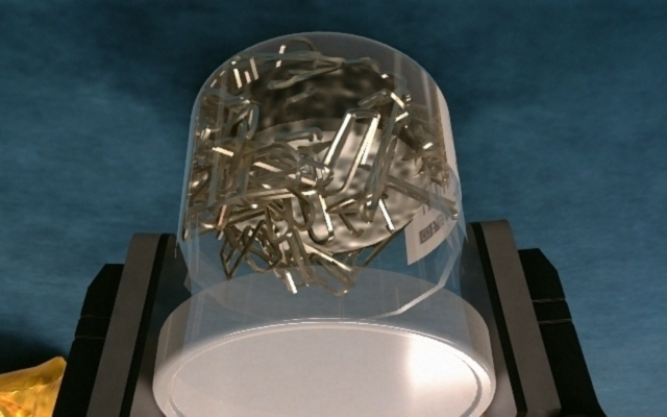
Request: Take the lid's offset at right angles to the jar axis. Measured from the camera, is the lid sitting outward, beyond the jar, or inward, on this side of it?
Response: Outward

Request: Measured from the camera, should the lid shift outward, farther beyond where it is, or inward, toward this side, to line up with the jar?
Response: Inward

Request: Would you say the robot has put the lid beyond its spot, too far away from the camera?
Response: Yes
